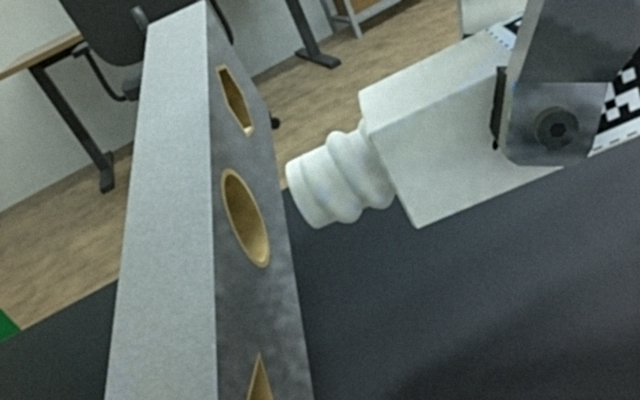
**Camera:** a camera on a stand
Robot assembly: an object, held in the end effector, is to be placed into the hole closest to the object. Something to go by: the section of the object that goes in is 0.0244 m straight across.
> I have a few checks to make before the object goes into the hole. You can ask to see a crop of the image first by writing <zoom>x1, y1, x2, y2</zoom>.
<zoom>160, 40, 520, 400</zoom>
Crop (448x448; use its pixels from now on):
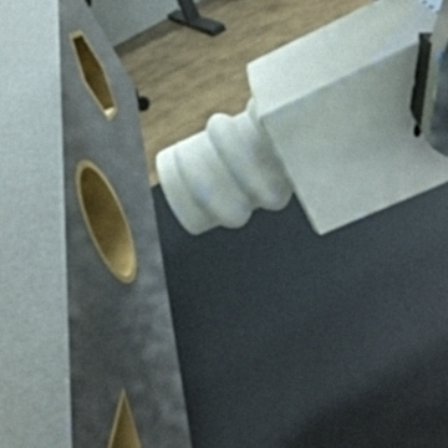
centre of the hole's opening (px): [107, 220]
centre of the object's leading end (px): [177, 194]
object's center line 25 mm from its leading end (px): [279, 147]
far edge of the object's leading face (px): [186, 190]
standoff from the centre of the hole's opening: 16.9 mm
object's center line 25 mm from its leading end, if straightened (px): [282, 153]
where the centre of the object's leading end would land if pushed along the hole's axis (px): [108, 220]
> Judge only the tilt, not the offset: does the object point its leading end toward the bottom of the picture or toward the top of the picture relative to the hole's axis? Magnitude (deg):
3 degrees down
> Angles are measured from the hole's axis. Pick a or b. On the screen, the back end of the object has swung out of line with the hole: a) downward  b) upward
b
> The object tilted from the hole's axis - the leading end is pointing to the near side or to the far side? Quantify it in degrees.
4 degrees to the far side
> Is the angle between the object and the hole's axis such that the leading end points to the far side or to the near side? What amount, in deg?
4 degrees to the far side
